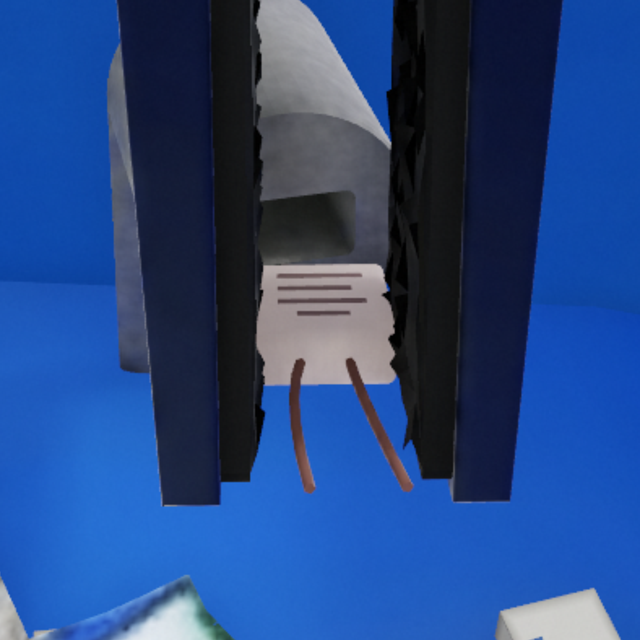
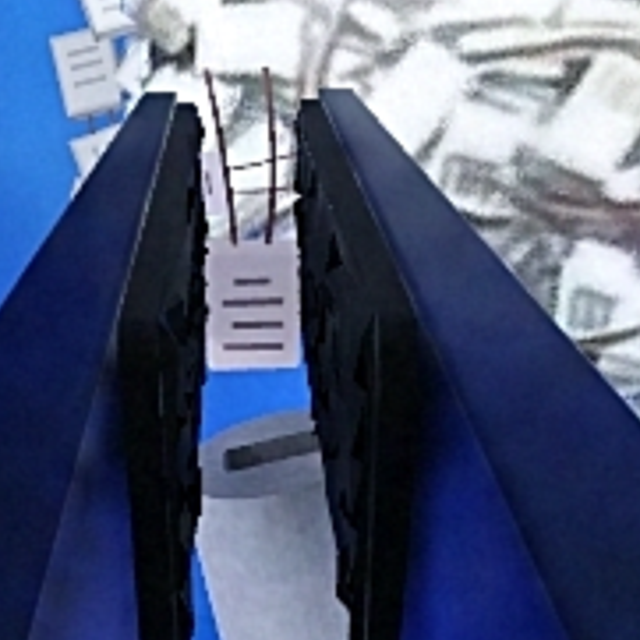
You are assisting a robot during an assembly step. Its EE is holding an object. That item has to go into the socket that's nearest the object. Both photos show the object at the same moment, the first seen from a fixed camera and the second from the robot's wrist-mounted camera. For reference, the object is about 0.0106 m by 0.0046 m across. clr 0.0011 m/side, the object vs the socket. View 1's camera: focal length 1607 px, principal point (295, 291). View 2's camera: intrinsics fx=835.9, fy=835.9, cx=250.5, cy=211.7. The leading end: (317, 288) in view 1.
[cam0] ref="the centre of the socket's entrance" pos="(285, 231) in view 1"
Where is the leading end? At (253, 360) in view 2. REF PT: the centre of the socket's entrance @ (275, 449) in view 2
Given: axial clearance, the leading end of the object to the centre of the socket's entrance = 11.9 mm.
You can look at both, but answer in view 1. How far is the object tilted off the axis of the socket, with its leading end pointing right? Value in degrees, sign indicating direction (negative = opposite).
6
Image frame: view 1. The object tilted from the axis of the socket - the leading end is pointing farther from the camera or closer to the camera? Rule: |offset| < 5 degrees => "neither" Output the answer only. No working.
farther
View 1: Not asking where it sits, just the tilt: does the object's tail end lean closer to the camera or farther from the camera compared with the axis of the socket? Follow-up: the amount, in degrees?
17 degrees closer
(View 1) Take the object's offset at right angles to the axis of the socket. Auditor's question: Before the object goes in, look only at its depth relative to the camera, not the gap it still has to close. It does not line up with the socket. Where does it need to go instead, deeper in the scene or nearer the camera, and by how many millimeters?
Deeper in the scene, 1.6 mm
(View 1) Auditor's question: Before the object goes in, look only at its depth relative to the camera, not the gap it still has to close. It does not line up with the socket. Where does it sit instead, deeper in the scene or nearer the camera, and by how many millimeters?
Nearer the camera, 1.6 mm
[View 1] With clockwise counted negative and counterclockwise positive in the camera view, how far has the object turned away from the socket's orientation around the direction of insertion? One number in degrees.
-2°
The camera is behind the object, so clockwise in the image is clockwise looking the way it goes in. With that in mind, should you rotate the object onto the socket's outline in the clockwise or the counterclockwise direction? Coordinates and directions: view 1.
Rotate it in the counterclockwise direction.
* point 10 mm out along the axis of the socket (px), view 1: (312, 293)
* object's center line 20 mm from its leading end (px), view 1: (328, 389)
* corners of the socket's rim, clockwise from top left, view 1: (213, 207), (355, 188), (354, 254), (216, 273)
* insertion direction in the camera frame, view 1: [-0.23, -0.55, 0.80]
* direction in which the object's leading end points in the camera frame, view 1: [-0.02, -0.35, 0.93]
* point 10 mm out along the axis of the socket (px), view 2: (256, 371)
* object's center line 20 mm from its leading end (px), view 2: (250, 199)
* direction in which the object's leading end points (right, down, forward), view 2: [0.02, 0.94, 0.35]
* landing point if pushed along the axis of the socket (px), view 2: (276, 455)
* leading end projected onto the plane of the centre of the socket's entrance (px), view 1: (285, 214)
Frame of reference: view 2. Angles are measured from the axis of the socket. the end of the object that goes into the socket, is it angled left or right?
left
